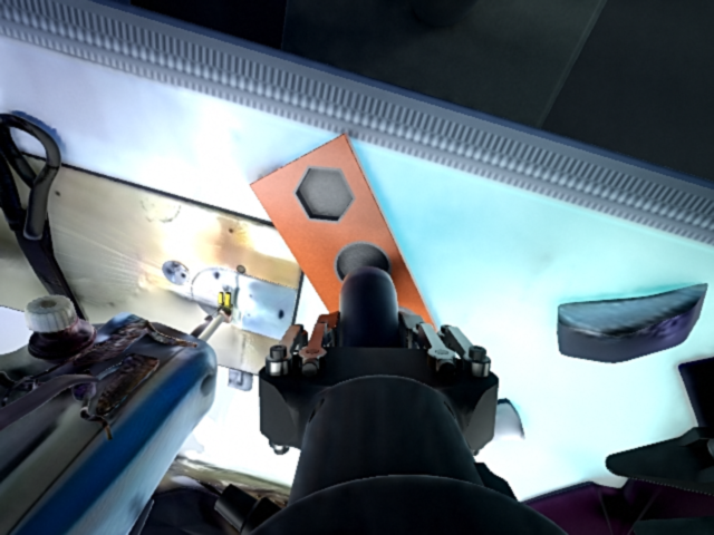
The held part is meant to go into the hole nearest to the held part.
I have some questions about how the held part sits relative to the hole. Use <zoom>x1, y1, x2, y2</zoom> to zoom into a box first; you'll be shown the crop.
<zoom>280, 190, 460, 370</zoom>
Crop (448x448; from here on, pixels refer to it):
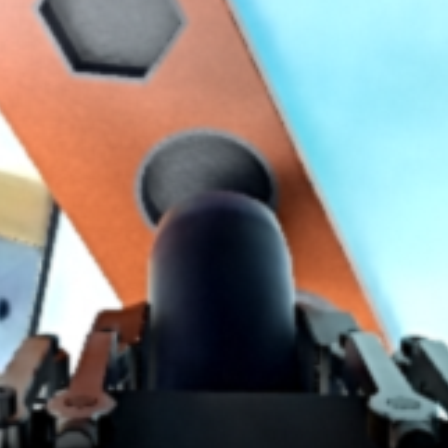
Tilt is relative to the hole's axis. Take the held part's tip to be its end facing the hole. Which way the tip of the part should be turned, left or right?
It should be turned to the right.
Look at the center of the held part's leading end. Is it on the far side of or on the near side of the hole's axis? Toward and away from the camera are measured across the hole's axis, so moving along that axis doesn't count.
Far side
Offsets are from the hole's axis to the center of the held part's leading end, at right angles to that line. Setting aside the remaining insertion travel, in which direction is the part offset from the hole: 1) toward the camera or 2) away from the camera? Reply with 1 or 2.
2
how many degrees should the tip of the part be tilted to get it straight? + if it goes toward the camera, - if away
-9°
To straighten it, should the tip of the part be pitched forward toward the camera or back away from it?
The tip should be pitched back away from the camera.
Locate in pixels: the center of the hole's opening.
[206, 194]
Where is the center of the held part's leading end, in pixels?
[218, 237]
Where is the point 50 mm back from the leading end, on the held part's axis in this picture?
[223, 358]
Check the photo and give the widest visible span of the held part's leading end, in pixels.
125 px
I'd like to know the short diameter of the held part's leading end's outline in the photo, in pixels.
93 px
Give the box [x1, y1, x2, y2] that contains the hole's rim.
[141, 134, 272, 250]
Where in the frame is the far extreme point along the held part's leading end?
[208, 281]
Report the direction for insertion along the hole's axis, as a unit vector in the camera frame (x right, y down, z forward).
[0.12, -0.47, 0.88]
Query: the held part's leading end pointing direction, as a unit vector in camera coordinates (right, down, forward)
[0.00, -0.61, 0.79]
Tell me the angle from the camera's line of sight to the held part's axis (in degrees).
41°
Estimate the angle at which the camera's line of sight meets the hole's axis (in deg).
29°
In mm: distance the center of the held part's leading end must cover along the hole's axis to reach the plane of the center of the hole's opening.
11.3 mm
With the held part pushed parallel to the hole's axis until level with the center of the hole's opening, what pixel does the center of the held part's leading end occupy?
[221, 220]
